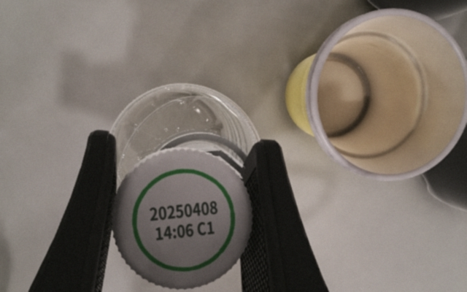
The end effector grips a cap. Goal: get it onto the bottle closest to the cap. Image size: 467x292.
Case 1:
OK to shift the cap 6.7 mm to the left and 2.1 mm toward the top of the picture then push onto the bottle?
No. That move goes the wrong way. Tilt the cap's back end 5 deg toward the bottom of the picture, pivoting on its leading end. Move the cap 6.7 mm to the right and 2.1 mm toward the top of the picture. Then push it straight on.
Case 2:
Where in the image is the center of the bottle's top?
[206, 199]
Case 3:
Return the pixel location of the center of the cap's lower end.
[179, 211]
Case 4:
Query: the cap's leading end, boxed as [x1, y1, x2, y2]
[113, 147, 243, 276]
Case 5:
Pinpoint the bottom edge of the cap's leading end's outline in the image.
[180, 276]
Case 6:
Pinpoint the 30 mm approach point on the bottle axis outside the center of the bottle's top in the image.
[223, 229]
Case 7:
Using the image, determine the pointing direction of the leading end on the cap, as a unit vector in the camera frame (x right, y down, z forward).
[-0.17, -0.01, 0.99]
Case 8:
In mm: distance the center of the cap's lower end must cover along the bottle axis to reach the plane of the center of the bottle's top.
Hard to tell when looking along the axis: roughly 0 to 11 mm. A side view would settle it.
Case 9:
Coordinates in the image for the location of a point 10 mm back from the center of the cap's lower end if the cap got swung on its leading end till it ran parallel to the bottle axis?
[182, 221]
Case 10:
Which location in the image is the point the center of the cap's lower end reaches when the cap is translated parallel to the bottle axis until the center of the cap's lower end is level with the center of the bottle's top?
[178, 209]
